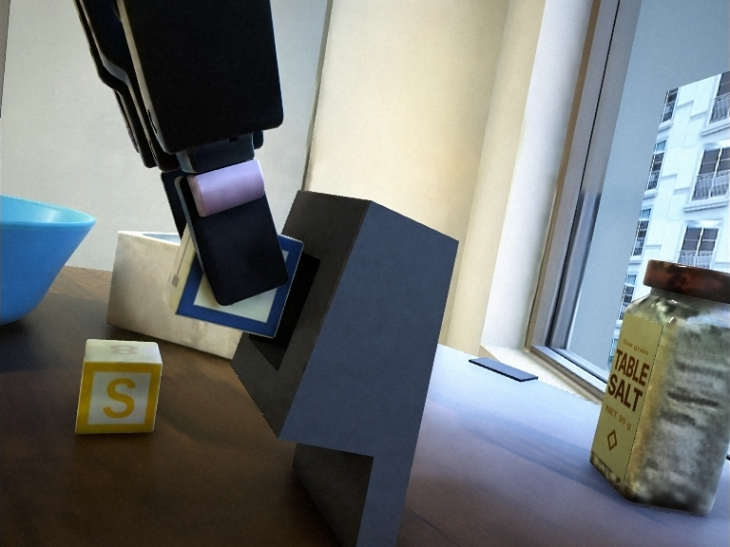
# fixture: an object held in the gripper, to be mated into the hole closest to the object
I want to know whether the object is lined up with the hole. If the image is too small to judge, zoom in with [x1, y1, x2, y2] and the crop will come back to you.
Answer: [70, 150, 380, 460]
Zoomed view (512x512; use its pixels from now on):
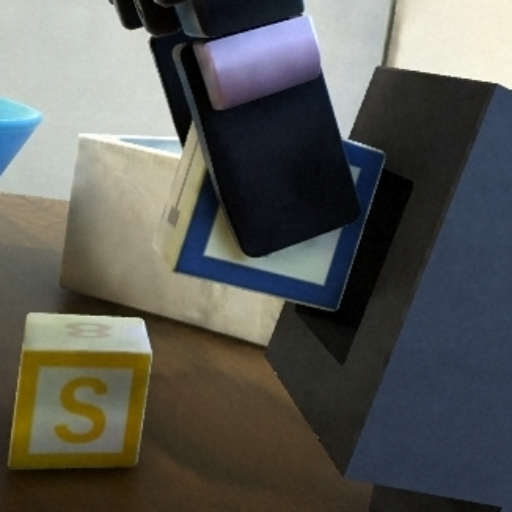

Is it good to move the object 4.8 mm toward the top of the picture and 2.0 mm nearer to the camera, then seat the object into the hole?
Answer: Not yet. That move goes the wrong way. Tilt the object's rear end 2° toward the top of the picture, pivoting on its leading end. Roll it 5° clockwise, as seen from its rear end. Shift the object 4.8 mm toward the bottom of the picture and 2.0 mm nearer to the camera. Then guide it straight in.

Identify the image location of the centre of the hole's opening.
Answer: (348, 252)

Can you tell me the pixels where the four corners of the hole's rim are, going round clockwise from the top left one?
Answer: (353, 154), (415, 182), (342, 368), (293, 310)

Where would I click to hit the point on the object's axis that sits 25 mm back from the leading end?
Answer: (213, 186)

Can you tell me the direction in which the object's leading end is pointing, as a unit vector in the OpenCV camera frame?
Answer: [0.85, 0.28, 0.45]

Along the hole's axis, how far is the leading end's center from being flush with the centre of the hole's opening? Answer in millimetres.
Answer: 3.0 mm

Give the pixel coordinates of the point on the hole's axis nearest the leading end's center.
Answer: (334, 247)

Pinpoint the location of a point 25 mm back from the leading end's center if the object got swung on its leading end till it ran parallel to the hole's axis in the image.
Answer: (215, 181)

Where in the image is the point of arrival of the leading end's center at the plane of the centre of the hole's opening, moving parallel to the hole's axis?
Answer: (353, 227)

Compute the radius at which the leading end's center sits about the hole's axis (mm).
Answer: 5.2 mm

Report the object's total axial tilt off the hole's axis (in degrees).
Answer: 3°
